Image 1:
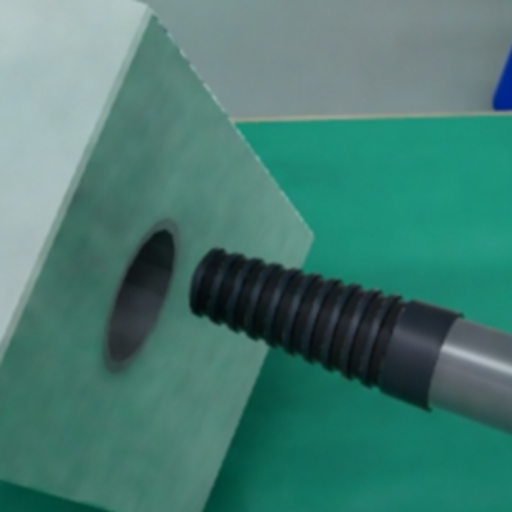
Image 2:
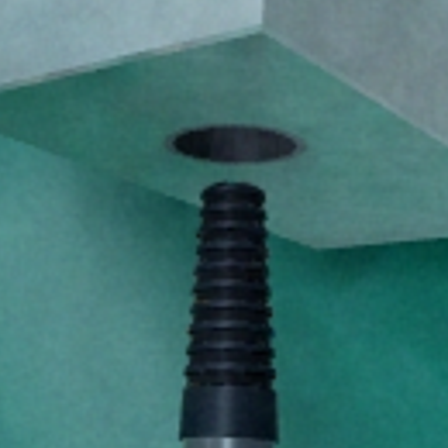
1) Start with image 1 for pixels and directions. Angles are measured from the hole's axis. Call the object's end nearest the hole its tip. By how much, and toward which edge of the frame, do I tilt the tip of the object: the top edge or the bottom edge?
2° toward the top edge
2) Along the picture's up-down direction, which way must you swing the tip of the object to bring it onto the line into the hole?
Upward
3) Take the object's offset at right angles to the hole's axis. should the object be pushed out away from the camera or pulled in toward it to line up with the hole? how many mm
pushed out away from the camera, 5 mm
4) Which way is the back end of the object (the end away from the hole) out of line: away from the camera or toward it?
Toward it
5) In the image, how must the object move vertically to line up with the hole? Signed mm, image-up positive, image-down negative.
-4 mm
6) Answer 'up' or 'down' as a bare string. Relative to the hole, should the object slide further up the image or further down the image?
down
